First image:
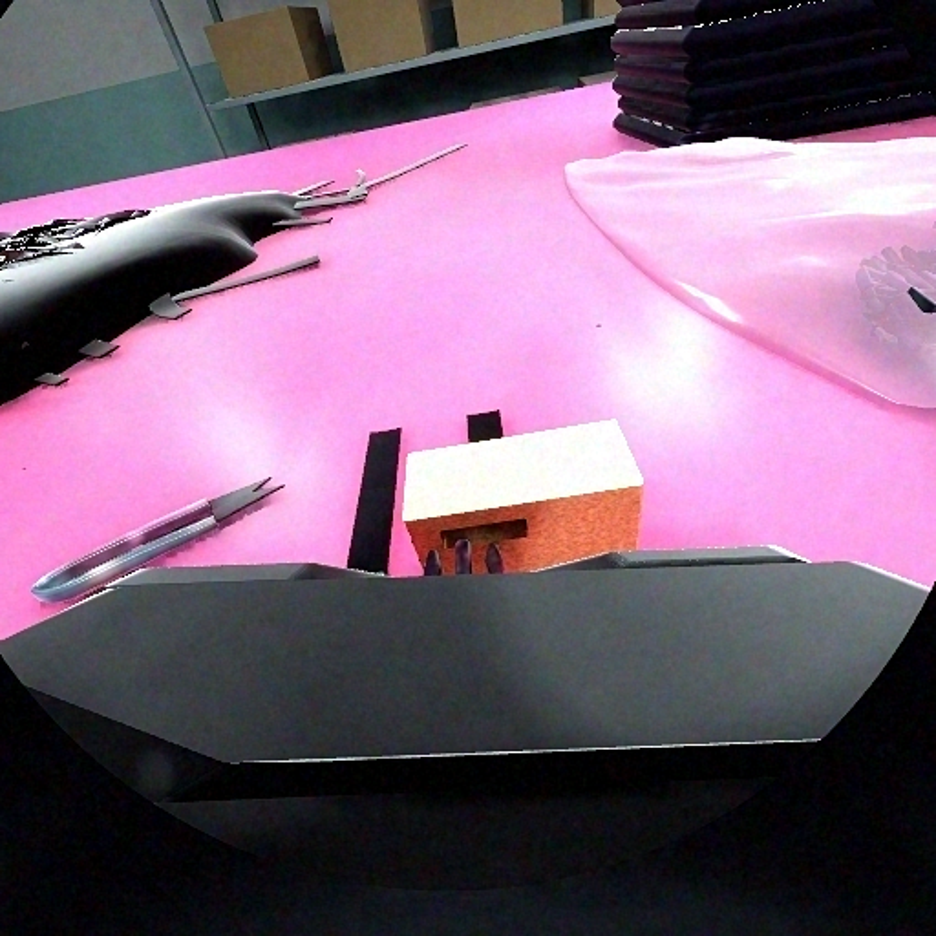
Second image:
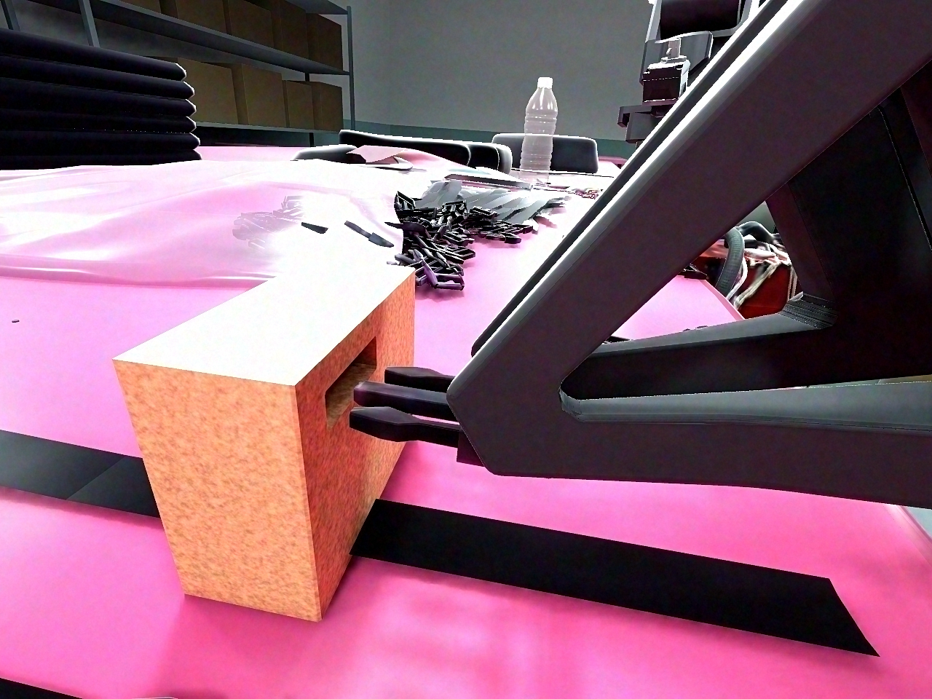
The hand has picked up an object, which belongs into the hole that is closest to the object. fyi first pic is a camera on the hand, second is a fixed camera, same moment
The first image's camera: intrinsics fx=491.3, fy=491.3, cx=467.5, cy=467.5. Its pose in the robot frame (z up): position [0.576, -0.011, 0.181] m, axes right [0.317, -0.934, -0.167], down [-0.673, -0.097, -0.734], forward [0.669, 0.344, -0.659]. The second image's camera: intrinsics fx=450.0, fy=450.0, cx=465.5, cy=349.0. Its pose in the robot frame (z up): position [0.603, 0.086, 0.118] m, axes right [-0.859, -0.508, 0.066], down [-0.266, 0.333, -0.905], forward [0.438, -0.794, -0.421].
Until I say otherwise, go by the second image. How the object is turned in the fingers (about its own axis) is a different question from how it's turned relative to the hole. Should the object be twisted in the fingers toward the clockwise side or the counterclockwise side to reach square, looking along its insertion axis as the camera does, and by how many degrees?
the clockwise side, 6 degrees
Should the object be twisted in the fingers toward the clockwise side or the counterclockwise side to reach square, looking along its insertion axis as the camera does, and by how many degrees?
the clockwise side, 6 degrees
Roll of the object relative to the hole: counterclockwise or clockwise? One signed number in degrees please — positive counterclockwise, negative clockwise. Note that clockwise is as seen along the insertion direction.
-3
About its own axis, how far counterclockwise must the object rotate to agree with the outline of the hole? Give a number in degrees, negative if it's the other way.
3
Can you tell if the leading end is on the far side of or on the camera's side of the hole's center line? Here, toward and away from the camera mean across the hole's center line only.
Camera's side
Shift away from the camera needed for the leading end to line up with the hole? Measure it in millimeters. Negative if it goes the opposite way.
5.7
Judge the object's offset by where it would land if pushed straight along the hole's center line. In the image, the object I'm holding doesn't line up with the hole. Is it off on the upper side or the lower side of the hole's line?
lower
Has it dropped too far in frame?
Yes
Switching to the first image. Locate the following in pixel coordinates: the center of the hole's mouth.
(484, 534)
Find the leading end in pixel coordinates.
(462, 542)
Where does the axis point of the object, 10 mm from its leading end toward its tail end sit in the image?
(464, 572)
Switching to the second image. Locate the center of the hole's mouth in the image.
(354, 378)
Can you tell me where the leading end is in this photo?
(356, 391)
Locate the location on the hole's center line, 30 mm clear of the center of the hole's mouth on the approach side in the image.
(511, 401)
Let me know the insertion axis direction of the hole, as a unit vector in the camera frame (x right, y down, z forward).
[-0.98, -0.13, 0.12]
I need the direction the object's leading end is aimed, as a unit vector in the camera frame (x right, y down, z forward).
[-0.98, -0.15, 0.12]
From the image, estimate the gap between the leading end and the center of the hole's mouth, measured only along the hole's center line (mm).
2.9 mm
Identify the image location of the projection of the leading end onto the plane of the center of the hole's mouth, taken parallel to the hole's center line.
(341, 389)
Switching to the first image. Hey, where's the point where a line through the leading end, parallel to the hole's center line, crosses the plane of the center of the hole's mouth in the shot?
(462, 534)
